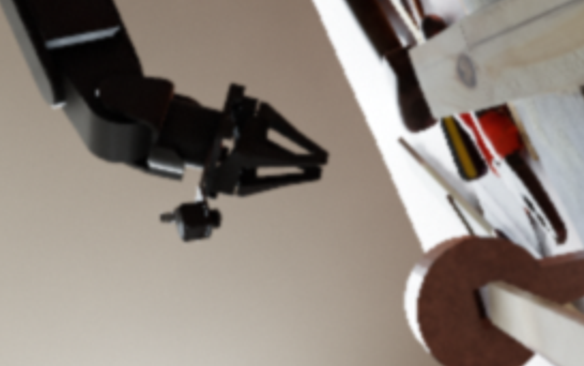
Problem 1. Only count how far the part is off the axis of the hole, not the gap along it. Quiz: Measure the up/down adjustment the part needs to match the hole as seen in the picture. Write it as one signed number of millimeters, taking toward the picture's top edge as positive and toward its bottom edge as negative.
-4.3 mm

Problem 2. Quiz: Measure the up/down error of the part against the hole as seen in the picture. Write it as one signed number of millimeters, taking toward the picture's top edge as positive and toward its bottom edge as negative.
+4.3 mm

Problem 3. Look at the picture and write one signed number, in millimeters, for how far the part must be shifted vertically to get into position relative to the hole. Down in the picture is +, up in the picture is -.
+4.3 mm

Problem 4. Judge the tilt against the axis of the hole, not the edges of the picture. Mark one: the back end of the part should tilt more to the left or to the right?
right

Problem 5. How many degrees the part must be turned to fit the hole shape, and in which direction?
10.0° counterclockwise

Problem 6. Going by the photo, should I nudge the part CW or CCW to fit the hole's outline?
Nudge it 10.0° CCW.
